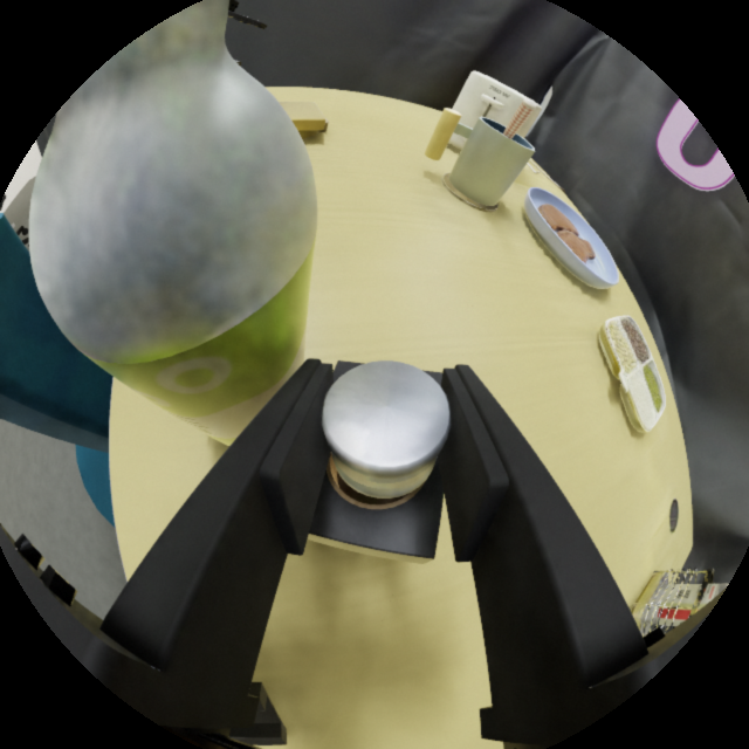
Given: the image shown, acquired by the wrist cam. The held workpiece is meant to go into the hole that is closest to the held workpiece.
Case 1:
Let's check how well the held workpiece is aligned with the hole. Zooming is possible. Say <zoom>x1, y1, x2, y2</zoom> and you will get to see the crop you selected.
<zoom>290, 370, 500, 580</zoom>
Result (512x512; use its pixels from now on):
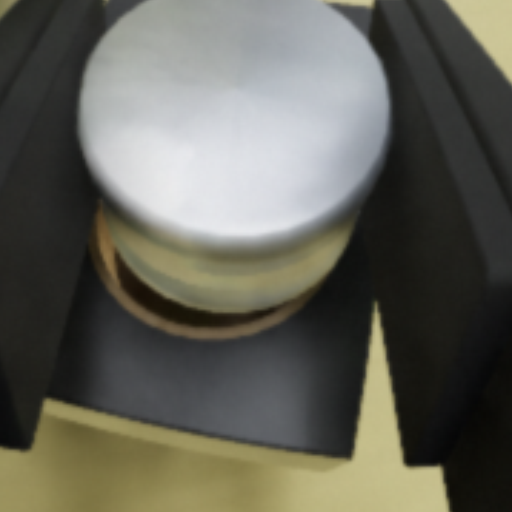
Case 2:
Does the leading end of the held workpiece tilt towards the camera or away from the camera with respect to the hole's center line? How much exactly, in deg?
away, 1°
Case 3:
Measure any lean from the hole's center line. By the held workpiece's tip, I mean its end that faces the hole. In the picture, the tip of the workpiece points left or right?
left
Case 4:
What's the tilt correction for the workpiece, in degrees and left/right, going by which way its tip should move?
3° right
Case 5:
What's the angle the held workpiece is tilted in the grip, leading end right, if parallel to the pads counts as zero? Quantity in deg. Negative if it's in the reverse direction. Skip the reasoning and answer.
0
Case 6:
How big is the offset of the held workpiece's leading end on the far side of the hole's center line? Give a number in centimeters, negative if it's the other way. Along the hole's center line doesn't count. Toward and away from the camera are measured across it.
-0.47
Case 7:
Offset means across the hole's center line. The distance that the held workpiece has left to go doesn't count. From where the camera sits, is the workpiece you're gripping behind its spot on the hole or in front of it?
In front
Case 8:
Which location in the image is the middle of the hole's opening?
(213, 215)
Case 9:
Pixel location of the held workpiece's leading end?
(230, 195)
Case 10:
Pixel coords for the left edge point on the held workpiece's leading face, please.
(104, 205)
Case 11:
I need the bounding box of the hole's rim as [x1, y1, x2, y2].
[98, 116, 332, 328]
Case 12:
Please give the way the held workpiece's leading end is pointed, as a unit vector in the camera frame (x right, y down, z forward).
[0.01, 0.64, 0.77]
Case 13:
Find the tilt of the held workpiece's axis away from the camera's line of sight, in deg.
25°
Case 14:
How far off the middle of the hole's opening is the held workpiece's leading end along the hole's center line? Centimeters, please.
1.58 cm
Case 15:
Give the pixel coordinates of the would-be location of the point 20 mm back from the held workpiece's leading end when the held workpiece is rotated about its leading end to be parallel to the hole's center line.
(222, 101)
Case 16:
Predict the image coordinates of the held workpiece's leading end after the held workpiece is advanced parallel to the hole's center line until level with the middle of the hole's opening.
(234, 244)
